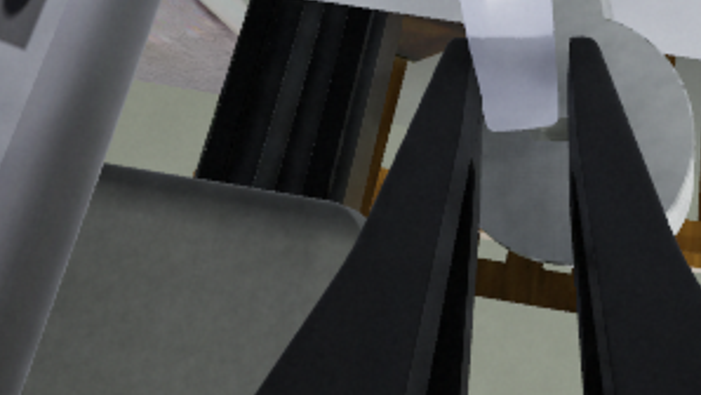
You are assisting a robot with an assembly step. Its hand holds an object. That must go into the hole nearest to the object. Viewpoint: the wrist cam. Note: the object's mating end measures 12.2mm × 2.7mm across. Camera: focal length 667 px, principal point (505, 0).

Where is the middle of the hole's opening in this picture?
(563, 129)
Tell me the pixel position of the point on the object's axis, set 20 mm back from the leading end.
(520, 85)
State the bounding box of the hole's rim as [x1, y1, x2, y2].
[528, 117, 599, 141]
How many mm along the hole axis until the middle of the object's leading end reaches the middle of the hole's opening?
17.5 mm
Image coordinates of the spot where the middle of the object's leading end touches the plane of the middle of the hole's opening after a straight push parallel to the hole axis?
(541, 144)
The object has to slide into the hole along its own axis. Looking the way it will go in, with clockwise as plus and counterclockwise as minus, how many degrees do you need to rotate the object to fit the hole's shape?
+9°
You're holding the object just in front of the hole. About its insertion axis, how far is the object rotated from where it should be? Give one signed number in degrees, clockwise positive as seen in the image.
-9°
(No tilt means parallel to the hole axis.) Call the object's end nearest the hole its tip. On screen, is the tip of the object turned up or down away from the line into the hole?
down
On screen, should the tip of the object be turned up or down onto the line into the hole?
up
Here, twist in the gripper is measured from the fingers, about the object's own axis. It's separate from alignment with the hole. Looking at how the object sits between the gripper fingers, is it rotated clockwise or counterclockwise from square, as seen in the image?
Counterclockwise
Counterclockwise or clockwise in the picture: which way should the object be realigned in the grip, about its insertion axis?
clockwise
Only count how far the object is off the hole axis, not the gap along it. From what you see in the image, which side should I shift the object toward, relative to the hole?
The right
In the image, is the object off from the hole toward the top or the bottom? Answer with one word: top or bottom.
bottom
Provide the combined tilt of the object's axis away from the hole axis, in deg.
13
